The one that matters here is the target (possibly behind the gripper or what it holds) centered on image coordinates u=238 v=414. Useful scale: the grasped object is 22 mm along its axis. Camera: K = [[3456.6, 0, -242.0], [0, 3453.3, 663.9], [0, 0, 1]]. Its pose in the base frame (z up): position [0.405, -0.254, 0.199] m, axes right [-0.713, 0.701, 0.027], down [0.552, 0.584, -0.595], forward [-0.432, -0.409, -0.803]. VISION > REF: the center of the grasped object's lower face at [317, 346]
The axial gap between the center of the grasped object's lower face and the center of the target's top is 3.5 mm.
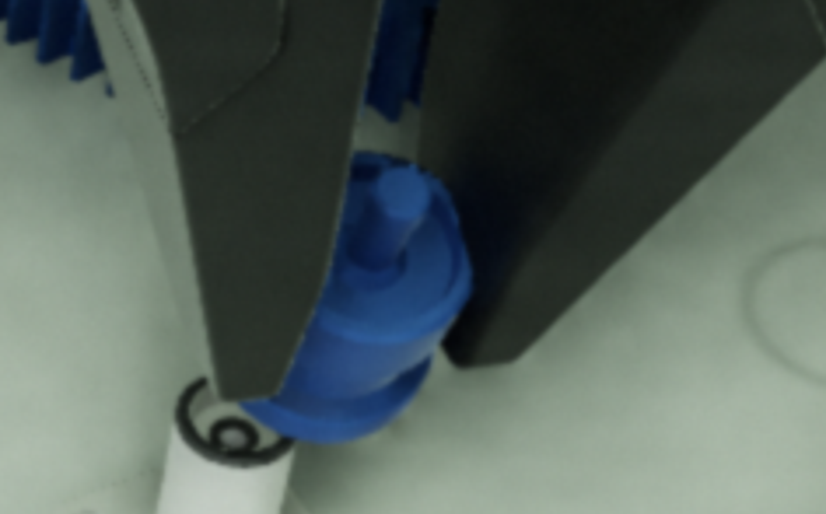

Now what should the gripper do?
Tilt the grasped object's top 7° left and 15° farther from the camera, pivoting on its leading end. Move the grasped object 4 mm left and 4 mm closer to the camera. Then guide it straight on.

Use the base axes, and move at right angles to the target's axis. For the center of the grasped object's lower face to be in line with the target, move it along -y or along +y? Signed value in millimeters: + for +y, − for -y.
-1

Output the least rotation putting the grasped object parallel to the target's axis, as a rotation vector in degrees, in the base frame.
[13, -9, 0]

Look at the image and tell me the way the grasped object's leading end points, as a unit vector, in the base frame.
[-0.16, -0.23, -0.96]

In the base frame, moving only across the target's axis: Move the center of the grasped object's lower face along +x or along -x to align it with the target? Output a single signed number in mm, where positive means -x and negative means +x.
-6

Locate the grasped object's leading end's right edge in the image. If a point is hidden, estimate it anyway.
[424, 374]

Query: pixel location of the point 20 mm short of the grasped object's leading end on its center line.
[390, 205]

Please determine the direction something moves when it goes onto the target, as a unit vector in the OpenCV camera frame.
[-0.03, 0.59, 0.80]

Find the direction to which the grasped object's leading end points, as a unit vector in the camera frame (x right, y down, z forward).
[-0.07, 0.35, 0.93]

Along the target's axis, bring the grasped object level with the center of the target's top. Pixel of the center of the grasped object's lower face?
[308, 381]
